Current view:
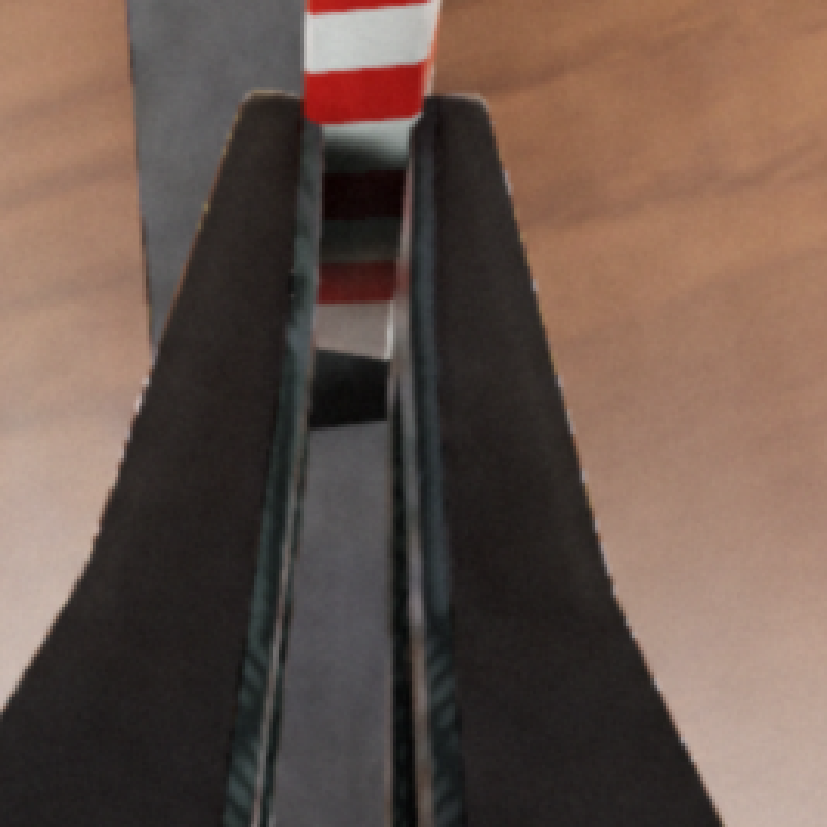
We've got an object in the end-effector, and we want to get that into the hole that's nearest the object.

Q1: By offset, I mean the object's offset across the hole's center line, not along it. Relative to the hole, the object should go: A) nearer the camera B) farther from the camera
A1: B

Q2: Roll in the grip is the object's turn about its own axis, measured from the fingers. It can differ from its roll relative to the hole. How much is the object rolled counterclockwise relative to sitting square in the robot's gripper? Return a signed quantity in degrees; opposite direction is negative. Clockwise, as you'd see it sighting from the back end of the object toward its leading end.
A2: -8

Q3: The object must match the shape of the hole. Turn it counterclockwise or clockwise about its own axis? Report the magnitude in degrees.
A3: 16 degrees counterclockwise

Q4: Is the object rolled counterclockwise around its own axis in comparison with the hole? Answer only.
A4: No

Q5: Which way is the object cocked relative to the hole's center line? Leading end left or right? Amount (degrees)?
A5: 5 degrees left

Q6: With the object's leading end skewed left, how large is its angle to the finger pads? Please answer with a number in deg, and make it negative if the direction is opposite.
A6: 0

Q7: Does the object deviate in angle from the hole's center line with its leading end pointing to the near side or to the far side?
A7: Far side

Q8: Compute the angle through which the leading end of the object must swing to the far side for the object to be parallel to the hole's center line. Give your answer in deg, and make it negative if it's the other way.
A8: -6
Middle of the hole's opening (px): (352,372)
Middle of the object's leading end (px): (351,312)
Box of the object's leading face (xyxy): [294, 261, 408, 364]
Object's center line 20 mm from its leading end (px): (363,161)
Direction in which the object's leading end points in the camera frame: [-0.01, 0.48, 0.88]
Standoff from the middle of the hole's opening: 23.9 mm
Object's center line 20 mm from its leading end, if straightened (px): (331,134)
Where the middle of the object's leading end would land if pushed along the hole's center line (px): (371,481)
